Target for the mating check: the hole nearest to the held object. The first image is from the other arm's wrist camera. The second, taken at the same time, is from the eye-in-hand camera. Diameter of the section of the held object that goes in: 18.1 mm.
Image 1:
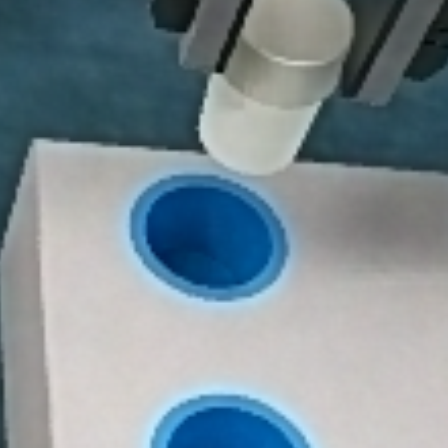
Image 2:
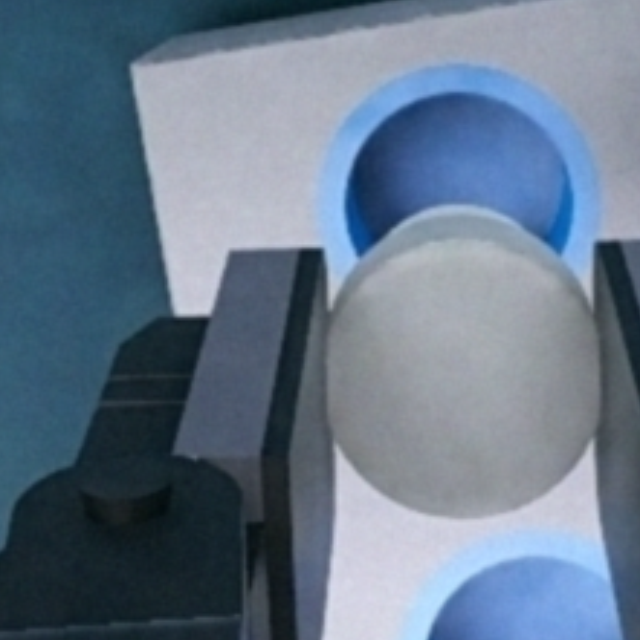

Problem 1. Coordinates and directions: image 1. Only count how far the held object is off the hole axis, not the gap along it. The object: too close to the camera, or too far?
Too close
